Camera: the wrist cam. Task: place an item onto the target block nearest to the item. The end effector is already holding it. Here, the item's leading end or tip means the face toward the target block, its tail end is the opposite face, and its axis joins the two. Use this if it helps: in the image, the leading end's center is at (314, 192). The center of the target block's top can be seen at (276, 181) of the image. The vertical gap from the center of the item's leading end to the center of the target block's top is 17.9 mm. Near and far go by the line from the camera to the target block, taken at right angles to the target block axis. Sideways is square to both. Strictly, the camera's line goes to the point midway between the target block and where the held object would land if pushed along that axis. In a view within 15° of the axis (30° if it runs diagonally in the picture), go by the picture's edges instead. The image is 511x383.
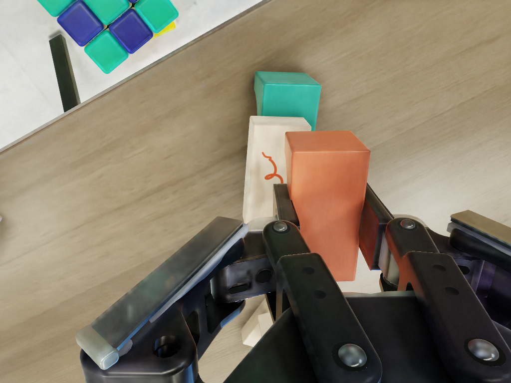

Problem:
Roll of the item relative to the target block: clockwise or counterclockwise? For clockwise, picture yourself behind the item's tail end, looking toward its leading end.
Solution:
counterclockwise
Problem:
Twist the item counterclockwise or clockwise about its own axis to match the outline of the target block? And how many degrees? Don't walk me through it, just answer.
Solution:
clockwise, 4 degrees
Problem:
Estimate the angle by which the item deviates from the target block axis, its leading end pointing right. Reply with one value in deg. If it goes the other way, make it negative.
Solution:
4
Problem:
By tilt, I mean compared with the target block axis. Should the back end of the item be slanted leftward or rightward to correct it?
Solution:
It should be slanted rightward.
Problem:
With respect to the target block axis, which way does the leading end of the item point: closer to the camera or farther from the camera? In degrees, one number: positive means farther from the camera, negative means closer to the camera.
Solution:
9
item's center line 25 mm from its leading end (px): (324, 216)
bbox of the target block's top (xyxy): [244, 124, 312, 231]
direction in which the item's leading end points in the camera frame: [-0.02, -0.40, 0.92]
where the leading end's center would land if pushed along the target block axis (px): (304, 175)
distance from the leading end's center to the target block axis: 14.7 mm
